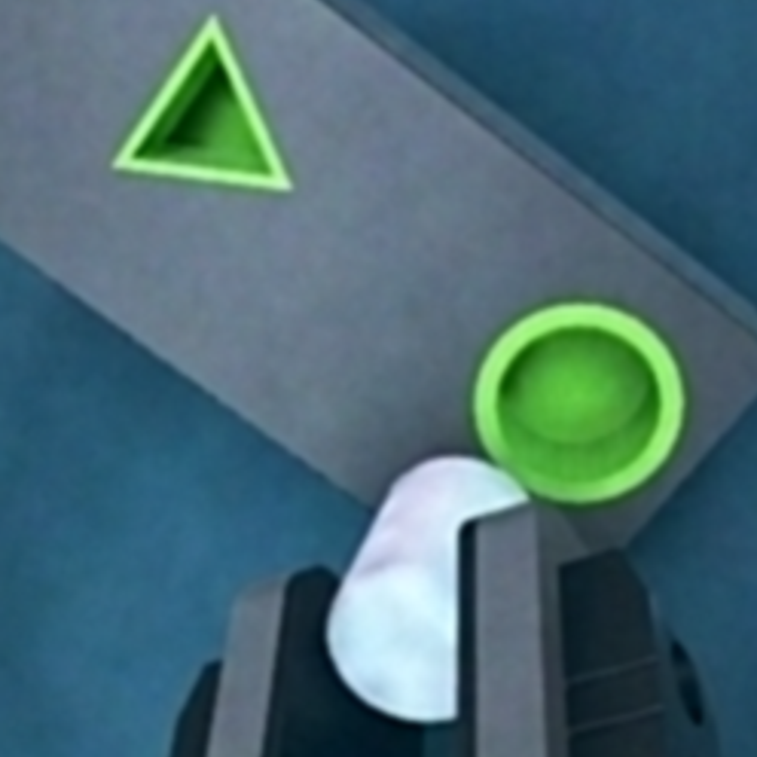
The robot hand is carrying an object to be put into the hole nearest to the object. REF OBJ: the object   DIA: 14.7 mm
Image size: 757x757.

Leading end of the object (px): x=463, y=522
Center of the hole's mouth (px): x=578, y=405
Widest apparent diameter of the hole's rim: 166 px
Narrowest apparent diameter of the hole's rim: 157 px
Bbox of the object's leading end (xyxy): [386, 452, 542, 590]
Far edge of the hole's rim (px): x=575, y=483
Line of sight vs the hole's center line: 17 deg
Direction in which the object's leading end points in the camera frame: [0.23, -0.44, 0.87]
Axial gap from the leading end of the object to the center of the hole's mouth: 7 mm
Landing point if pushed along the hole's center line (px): x=467, y=495

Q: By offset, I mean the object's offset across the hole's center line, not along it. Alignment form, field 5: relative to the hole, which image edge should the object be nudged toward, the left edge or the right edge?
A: Right edge

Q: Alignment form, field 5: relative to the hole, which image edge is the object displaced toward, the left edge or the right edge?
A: Left edge

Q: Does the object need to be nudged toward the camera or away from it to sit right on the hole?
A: Toward it

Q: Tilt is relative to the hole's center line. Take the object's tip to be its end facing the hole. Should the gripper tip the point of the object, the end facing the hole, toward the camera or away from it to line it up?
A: Away from it

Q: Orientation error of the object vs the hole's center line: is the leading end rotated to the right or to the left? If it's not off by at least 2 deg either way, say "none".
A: Right

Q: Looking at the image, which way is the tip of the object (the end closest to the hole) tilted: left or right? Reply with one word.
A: right
